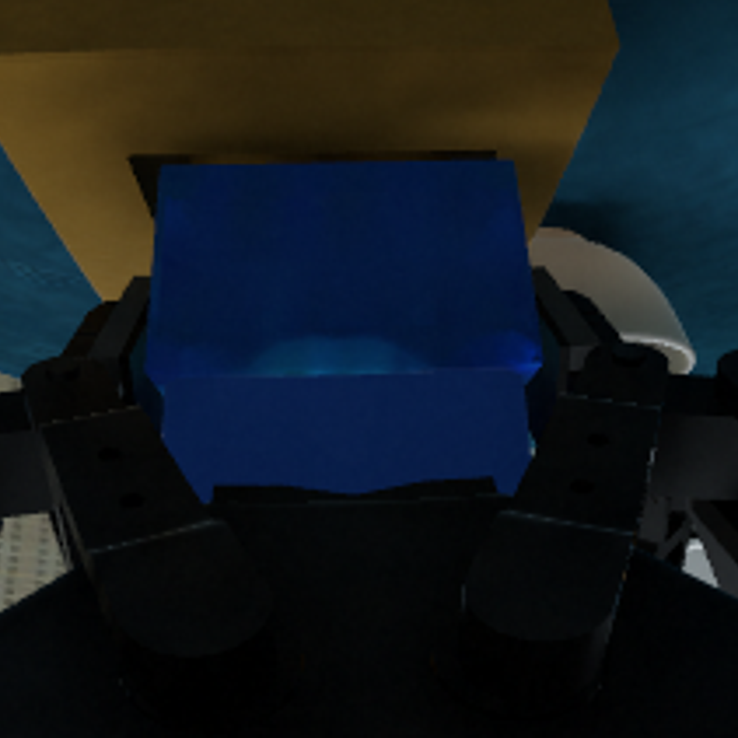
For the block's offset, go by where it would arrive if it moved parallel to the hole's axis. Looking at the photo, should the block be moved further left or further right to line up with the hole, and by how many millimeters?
Further left, 4 mm
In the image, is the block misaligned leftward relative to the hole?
No
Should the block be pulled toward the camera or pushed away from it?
pushed
